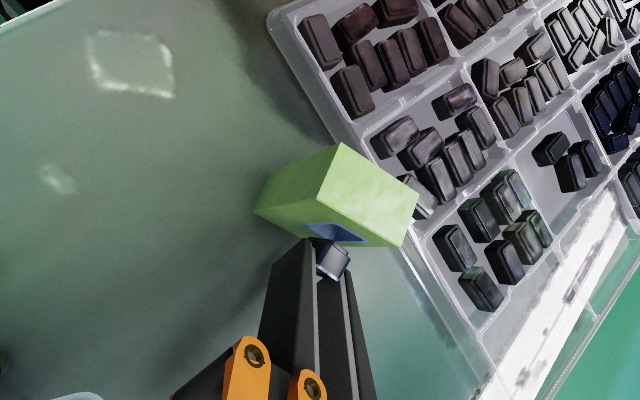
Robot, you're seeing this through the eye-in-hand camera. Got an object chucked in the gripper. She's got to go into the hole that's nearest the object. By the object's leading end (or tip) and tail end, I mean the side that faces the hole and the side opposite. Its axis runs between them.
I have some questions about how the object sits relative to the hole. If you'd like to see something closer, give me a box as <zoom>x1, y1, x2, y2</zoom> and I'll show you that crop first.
<zoom>290, 180, 410, 300</zoom>
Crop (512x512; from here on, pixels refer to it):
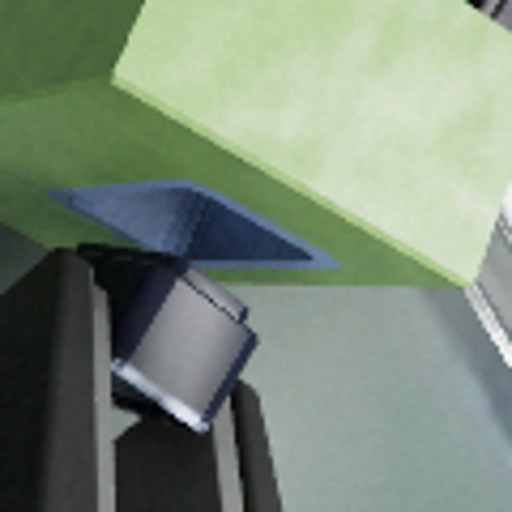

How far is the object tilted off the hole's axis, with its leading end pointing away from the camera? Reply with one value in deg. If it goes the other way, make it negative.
0

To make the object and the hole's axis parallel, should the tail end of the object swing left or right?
Right

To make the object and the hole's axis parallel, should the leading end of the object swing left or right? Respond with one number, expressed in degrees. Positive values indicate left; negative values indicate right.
9

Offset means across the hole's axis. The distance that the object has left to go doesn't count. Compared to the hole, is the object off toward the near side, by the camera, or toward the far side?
Toward the far side, 6.2 mm.

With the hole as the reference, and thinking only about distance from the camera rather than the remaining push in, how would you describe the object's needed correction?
Closer to the camera
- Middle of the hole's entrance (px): (184, 227)
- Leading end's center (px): (161, 274)
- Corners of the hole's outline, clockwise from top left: (60, 197), (191, 186), (323, 261), (179, 261)
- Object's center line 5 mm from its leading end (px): (137, 314)
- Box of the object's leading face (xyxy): [75, 239, 257, 312]
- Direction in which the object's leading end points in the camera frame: [0.51, -0.81, 0.28]
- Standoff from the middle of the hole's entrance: 4.1 mm
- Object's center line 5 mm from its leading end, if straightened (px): (143, 318)
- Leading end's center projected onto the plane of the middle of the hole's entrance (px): (176, 238)
